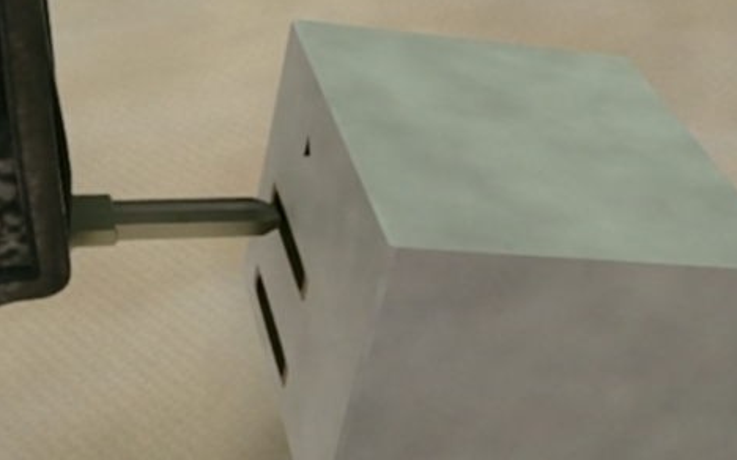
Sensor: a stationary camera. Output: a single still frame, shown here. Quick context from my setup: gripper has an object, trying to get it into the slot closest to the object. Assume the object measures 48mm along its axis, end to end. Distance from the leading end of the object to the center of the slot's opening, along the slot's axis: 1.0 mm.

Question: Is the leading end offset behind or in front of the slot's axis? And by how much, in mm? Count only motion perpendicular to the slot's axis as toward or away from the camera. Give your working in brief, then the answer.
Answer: Leading end at (277, 215), slot at (287, 239)
Gap along the axis ≈ 1.0 mm
Pushed straight in, it lands at (286, 216)
Its miss has a component of 3.2 px away from the viewer
Scale that way ≈ 2.19 px/mm
Offset = 3.2 / 2.19 = 1.5 mm
Final answer: behind, 1.5 mm
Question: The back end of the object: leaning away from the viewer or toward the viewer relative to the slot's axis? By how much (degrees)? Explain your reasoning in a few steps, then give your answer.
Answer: If it were straight, the object would be seen about 76° from end-on
It's seen about 80° from end-on
Its back end leans 80 - 76 = 4° away from the viewer, so its leading end points toward the viewer
Final answer: away, 4 degrees
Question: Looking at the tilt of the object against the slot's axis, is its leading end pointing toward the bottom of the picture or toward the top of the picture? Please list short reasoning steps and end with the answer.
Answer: Leading end at (277, 215)
20 mm back along its center line: (96, 220)
If it were straight, that would be at (97, 203)
The difference has a component of 16.8 px toward the bottom of the picture
At about 9.21 px/mm, that's 16.8 / 9.21 = 1.8 mm
Its back end leans asin(1.8 / 20) = 5° that way, so its leading end points toward the top of the picture
Final answer: up
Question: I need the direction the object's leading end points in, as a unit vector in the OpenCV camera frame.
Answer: [0.96, -0.04, 0.26]
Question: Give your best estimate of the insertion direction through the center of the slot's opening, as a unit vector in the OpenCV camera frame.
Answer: [0.95, 0.05, 0.32]
